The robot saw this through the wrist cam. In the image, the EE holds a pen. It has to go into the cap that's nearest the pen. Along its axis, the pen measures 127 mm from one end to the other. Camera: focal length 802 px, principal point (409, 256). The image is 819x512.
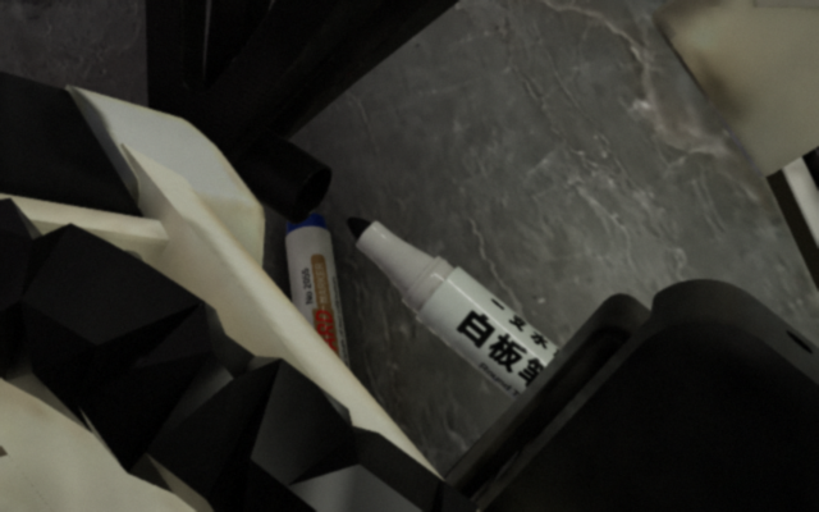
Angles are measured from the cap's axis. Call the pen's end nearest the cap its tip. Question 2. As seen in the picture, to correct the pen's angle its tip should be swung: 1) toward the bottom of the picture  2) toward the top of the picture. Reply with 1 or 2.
1
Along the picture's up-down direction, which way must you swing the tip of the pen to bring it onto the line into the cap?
Downward
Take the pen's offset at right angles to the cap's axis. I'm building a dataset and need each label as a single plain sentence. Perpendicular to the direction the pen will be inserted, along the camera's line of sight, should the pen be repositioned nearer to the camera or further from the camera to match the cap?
It should be repositioned nearer to the camera.
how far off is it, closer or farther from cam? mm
farther, 3.0 mm
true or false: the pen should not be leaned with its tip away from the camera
false
